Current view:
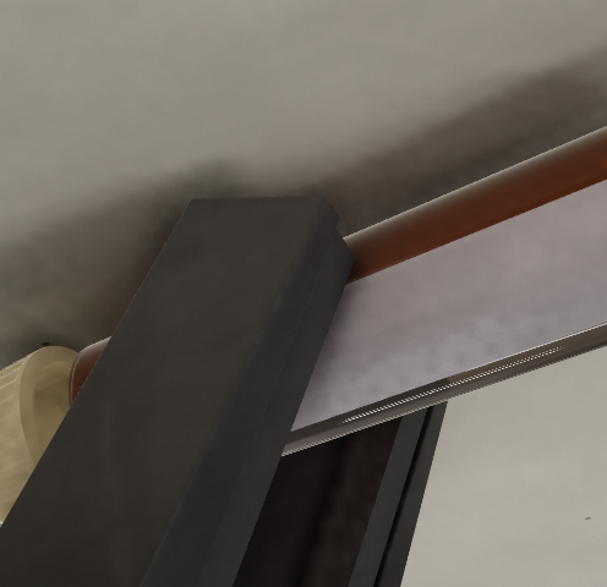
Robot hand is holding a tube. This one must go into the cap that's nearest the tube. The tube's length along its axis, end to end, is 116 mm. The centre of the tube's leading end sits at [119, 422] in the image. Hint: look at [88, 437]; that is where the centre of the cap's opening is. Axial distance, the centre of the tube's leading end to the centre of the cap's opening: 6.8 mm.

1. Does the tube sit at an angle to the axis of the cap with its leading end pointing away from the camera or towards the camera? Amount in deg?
Away, 1.1 deg
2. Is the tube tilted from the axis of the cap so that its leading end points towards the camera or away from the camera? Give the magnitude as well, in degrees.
Away, 1.1 deg
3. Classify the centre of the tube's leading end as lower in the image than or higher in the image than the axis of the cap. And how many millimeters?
Higher, 0.1 mm
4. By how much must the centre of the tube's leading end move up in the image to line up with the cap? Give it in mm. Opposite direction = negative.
-0.1
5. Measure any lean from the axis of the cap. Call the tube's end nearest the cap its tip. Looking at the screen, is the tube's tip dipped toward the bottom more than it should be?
No
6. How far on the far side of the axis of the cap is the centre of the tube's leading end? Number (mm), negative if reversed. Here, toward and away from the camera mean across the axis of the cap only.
-0.4
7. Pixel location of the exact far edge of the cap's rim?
[125, 420]
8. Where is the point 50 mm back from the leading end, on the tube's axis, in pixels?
[402, 316]
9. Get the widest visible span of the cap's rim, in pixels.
166 px
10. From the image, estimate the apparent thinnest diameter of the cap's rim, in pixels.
88 px
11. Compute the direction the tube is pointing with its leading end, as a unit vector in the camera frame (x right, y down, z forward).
[-0.87, 0.36, 0.34]
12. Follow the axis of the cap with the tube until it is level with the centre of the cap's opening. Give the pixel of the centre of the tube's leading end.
[87, 437]
